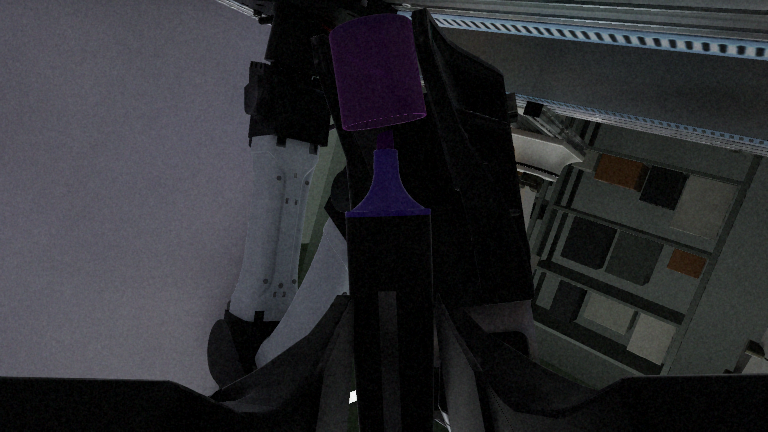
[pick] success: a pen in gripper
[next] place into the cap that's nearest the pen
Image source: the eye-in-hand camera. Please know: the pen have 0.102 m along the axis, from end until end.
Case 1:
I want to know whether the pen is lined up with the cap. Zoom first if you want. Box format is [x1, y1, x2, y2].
[310, 80, 450, 220]
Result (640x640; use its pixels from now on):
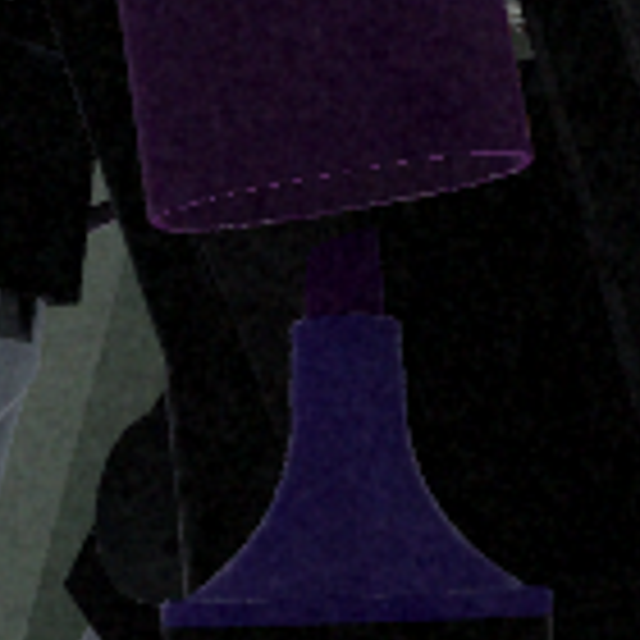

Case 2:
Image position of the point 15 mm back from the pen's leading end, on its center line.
(351, 440)

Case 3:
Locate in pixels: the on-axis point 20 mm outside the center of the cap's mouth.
(386, 477)

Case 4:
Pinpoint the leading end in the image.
(343, 227)

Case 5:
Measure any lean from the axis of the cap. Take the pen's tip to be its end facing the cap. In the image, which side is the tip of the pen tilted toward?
Right

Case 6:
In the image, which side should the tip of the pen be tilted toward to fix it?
Left

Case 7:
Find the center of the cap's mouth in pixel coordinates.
(341, 192)

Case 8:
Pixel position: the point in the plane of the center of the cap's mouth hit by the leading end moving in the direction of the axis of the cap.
(338, 197)

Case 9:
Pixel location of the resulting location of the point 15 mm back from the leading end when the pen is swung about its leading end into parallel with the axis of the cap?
(376, 438)
